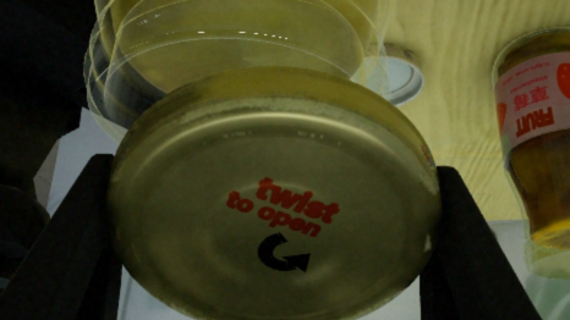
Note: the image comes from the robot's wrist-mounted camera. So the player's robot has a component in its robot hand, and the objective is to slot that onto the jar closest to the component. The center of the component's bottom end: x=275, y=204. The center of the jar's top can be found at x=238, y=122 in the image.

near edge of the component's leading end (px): x=287, y=63
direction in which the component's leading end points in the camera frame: [-0.01, -0.65, 0.76]
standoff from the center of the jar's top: 12.5 mm
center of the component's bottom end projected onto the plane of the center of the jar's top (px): x=277, y=141
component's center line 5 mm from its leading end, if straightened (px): x=274, y=231
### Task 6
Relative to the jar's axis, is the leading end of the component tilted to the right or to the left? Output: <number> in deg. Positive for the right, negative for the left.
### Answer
0.8
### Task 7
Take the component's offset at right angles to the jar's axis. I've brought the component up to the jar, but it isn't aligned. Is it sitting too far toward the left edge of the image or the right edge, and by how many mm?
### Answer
The right edge, 7.1 mm
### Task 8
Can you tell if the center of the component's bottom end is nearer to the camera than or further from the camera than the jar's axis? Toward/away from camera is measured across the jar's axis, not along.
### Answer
further
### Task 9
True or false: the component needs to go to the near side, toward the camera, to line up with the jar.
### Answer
True
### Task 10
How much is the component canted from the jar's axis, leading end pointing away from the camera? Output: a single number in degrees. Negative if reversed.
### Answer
24.5
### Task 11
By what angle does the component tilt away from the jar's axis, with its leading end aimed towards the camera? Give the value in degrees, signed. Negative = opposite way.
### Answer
-24.5
